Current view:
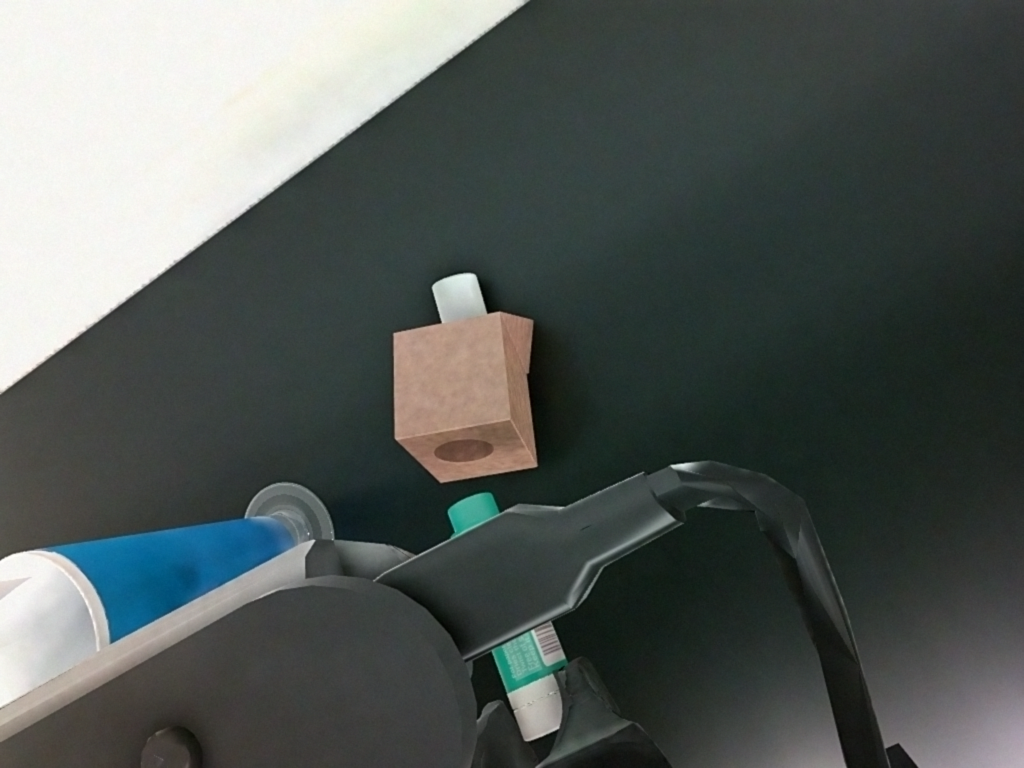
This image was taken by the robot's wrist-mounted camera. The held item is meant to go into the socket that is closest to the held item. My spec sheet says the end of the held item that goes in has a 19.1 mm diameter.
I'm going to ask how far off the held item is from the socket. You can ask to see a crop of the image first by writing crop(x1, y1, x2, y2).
crop(210, 338, 640, 768)
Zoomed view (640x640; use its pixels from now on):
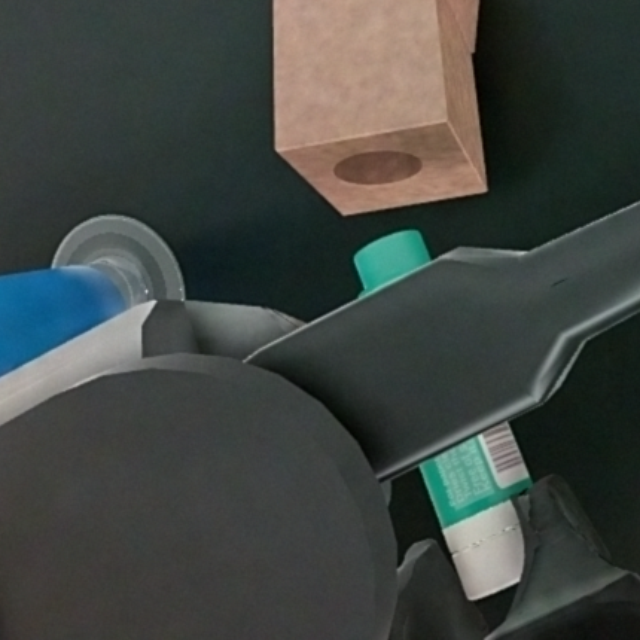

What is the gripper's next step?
Swing the held item's rear end 17 deg left, pivoting on its leading end. Shift the held item 1.5 cm away from the camera. Then slide it straight in.
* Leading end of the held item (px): (387, 246)
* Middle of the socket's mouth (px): (378, 168)
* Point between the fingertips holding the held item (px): (509, 549)
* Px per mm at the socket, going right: 4.2
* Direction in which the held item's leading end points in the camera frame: [-0.38, -0.83, 0.40]
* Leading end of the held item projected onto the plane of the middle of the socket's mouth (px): (380, 143)
